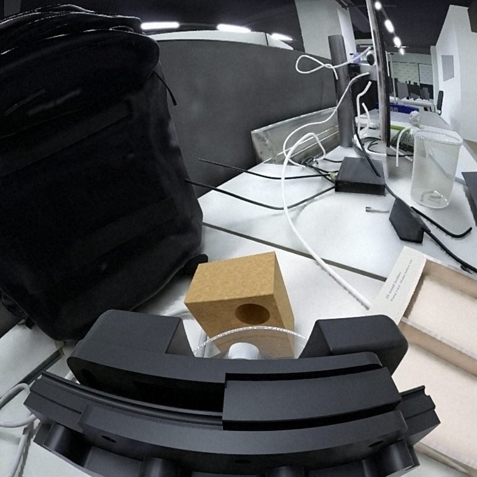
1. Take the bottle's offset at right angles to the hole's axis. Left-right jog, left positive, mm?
-2.1 mm
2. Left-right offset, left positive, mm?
2.1 mm
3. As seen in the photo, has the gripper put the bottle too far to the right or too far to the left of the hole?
It has put it too far to the left.
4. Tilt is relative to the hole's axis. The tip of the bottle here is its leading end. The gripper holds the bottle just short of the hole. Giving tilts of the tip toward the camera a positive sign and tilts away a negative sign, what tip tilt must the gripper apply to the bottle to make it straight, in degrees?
+6°
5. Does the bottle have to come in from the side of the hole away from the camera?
Yes
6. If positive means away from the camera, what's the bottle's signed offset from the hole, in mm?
+13.4 mm
